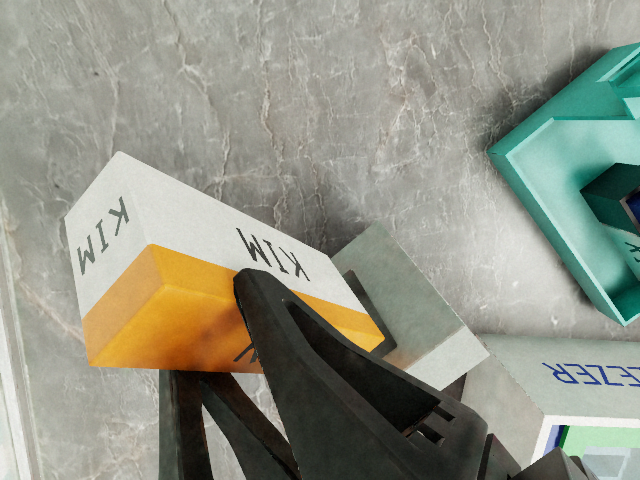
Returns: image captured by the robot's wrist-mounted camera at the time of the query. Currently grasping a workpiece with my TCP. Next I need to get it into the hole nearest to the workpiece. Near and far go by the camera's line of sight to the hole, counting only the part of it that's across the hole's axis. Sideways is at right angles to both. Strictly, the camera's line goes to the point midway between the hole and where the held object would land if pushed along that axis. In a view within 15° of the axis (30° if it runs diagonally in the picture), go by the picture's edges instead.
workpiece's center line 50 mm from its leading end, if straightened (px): x=267, y=260

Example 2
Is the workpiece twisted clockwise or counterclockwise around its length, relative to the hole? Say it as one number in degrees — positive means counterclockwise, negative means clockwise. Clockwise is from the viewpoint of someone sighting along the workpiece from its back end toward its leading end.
0

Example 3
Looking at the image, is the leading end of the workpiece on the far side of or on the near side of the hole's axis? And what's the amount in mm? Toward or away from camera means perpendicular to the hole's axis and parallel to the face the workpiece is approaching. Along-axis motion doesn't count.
far side, 0.1 mm
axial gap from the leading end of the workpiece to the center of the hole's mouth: 12.3 mm

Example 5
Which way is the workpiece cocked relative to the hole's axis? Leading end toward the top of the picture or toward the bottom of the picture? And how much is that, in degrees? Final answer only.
up, 11 deg

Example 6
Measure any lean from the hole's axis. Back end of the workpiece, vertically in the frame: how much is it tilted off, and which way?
11°, down
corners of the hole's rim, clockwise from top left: x=306, y=304, x=351, y=268, x=398, y=346, x=340, y=389
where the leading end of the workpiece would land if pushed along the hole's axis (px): x=346, y=323
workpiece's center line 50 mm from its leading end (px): x=270, y=294

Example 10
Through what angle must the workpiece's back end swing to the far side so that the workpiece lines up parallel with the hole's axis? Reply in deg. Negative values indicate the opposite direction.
15

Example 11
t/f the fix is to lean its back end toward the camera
false
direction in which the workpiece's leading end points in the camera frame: [0.54, 0.29, 0.79]
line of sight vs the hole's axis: 43 deg
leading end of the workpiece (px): x=333, y=312

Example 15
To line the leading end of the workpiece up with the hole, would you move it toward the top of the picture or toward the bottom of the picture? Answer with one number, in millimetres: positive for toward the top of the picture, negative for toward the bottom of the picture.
0.4
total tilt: 19 deg
